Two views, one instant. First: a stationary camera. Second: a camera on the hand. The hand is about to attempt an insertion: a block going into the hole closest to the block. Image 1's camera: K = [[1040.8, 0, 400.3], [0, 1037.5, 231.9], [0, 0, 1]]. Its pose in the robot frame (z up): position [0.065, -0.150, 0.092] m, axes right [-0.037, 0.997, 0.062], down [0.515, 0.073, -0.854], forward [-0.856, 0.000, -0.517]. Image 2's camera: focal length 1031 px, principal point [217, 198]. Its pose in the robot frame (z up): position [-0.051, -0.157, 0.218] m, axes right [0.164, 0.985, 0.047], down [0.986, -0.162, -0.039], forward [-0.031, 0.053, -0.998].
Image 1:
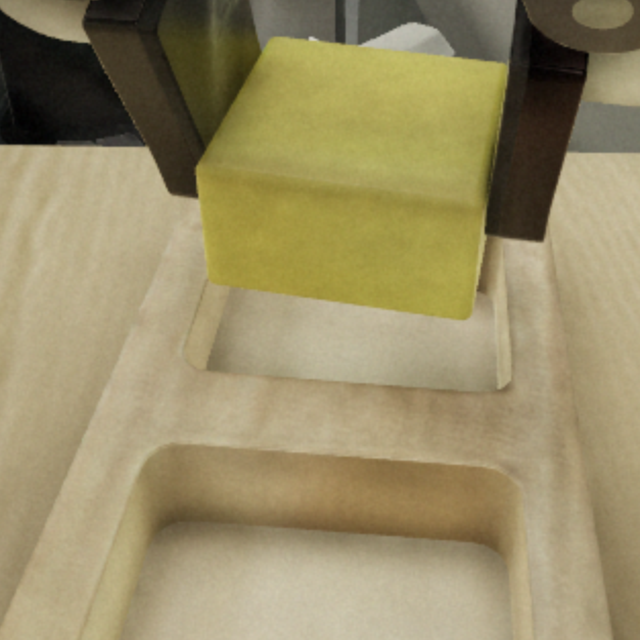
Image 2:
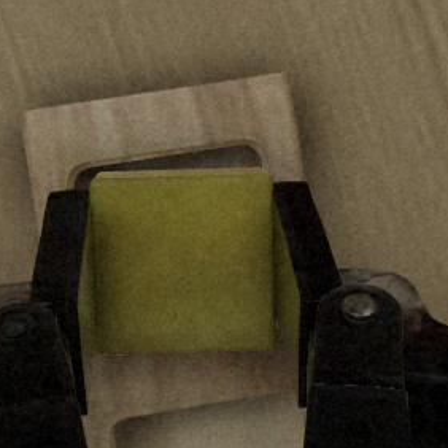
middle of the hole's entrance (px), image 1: [356, 288]
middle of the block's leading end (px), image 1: [363, 225]
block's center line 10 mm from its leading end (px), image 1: [363, 160]
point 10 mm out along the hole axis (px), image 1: [359, 223]
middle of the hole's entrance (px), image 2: [179, 247]
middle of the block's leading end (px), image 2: [183, 250]
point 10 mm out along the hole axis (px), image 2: [180, 248]
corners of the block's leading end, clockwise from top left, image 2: [96, 171], [264, 166], [267, 327], [102, 333]
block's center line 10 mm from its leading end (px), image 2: [183, 259]
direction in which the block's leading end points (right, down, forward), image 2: [-0.05, -0.10, 0.99]
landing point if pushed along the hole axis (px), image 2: [182, 249]
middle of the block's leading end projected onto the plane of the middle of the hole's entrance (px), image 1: [359, 290]
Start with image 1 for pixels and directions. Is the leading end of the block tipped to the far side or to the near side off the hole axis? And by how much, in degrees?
8 degrees to the far side
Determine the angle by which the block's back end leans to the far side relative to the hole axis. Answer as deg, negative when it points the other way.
-8
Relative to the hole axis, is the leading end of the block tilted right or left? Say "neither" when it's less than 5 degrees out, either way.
neither
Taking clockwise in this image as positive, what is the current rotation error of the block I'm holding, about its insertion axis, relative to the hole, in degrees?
+7°
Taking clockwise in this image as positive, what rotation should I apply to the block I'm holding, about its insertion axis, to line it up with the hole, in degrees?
-7°
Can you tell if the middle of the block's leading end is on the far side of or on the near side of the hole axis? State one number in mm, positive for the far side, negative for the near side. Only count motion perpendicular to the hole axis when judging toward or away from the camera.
-0.5
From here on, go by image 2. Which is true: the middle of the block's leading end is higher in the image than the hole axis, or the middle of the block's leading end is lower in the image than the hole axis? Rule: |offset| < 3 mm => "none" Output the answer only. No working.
none
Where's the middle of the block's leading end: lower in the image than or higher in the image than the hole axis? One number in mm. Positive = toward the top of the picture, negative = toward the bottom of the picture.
-0.4
